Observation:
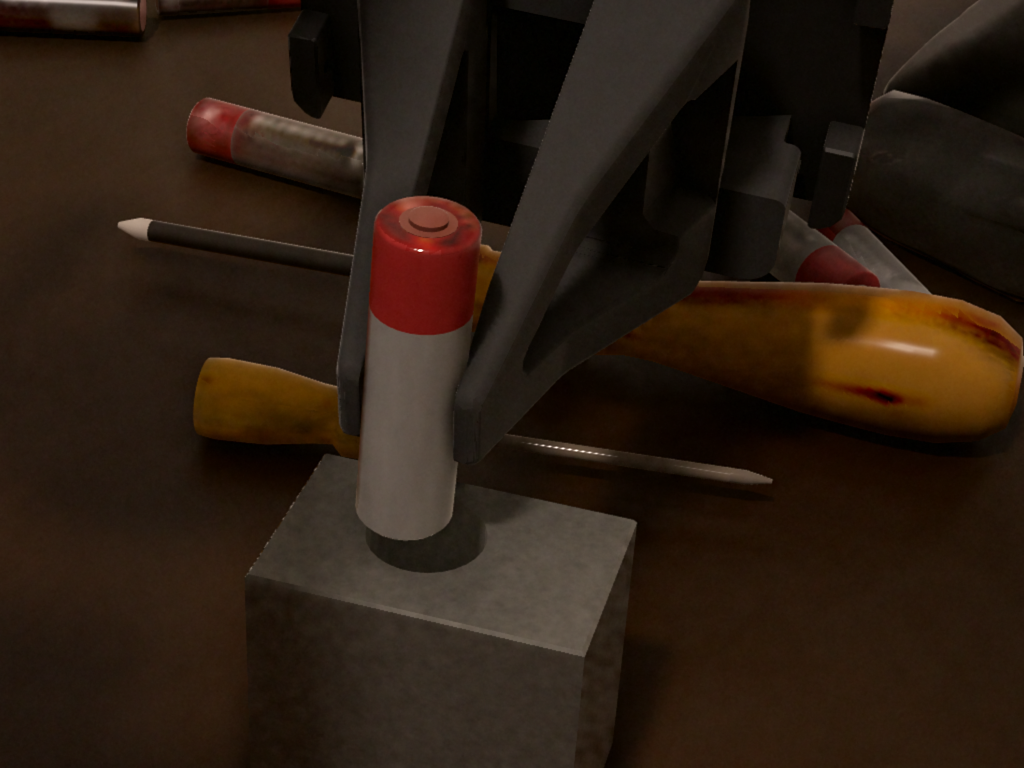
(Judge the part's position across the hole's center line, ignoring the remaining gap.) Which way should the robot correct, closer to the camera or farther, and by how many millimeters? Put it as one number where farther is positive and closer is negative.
+2.0 mm

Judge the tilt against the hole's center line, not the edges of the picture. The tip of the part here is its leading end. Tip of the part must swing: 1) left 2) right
2

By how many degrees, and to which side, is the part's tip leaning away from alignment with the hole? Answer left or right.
3 degrees, left

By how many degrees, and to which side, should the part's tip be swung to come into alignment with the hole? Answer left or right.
3 degrees, right

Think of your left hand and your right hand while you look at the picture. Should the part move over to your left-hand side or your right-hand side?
It should move over to the right-hand side.

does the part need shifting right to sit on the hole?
yes

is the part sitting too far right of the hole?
no

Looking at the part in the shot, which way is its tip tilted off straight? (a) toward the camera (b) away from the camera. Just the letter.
b
